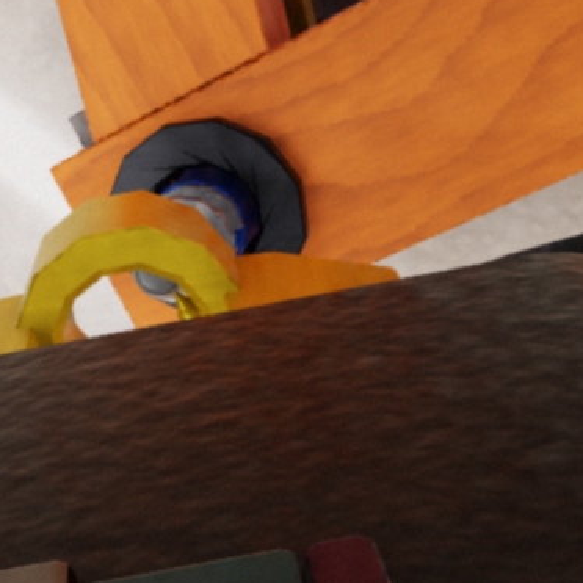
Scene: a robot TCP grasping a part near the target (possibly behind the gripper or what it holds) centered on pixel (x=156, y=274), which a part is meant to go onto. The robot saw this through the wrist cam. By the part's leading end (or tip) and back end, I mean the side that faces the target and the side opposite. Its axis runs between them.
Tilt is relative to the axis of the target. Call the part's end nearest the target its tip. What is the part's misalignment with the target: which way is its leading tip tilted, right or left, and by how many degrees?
Left, 16 degrees
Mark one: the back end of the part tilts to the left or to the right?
right
